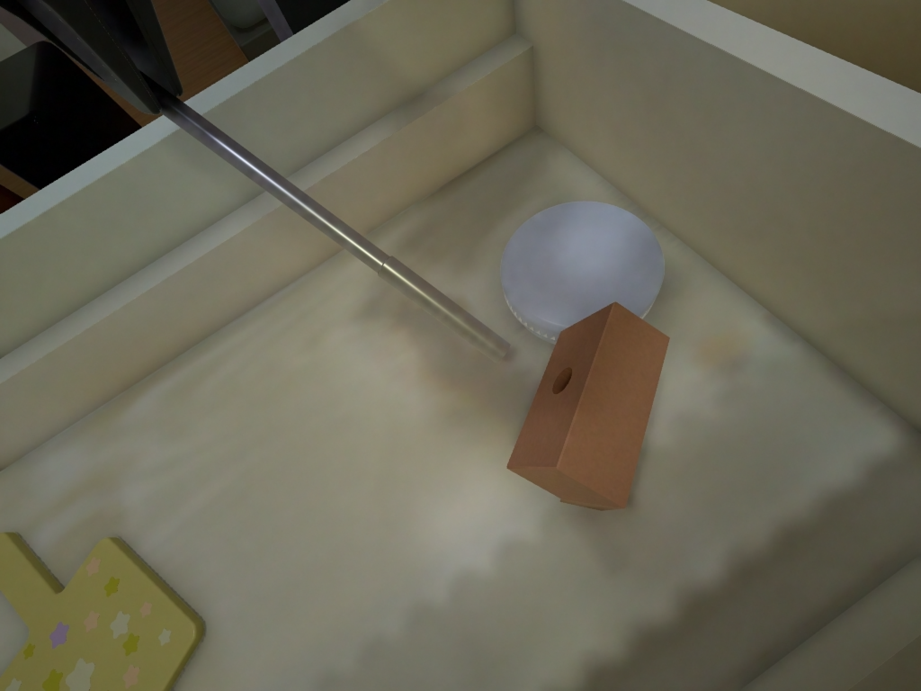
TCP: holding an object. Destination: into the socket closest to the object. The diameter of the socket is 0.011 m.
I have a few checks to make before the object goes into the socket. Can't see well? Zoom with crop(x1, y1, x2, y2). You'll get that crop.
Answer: crop(390, 250, 620, 480)
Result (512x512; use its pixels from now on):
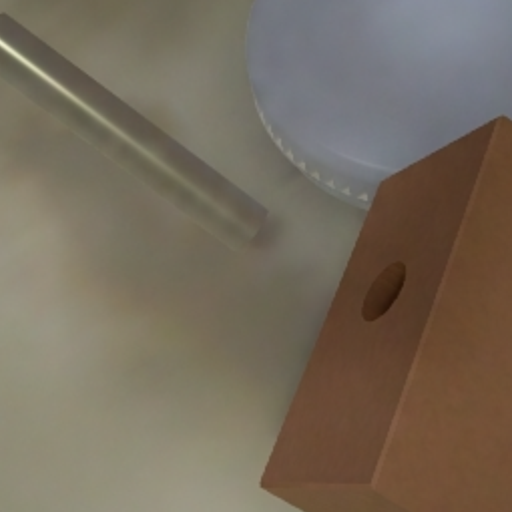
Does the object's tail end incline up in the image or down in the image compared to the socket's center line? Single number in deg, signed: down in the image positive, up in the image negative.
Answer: -5
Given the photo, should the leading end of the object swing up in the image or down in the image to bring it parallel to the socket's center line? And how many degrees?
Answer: Up, 5 degrees
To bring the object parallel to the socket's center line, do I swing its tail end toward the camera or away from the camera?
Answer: Toward
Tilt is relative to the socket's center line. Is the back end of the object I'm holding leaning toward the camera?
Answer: No.
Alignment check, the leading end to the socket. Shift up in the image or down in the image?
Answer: Up
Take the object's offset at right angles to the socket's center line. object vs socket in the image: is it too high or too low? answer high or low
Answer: low
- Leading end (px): x=251, y=230
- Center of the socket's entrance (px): x=383, y=291
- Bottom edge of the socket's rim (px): x=364, y=320
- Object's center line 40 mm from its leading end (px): x=40, y=74
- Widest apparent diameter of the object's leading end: 53 px
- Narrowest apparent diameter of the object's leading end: 11 px
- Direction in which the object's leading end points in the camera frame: [0.80, 0.59, 0.10]
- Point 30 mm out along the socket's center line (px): x=227, y=195
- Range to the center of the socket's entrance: 14.6 cm
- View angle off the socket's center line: 67 degrees
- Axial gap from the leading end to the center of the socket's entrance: 24.4 mm
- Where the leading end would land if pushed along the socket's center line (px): x=379, y=308
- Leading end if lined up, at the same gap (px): x=257, y=214
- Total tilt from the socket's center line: 6 degrees
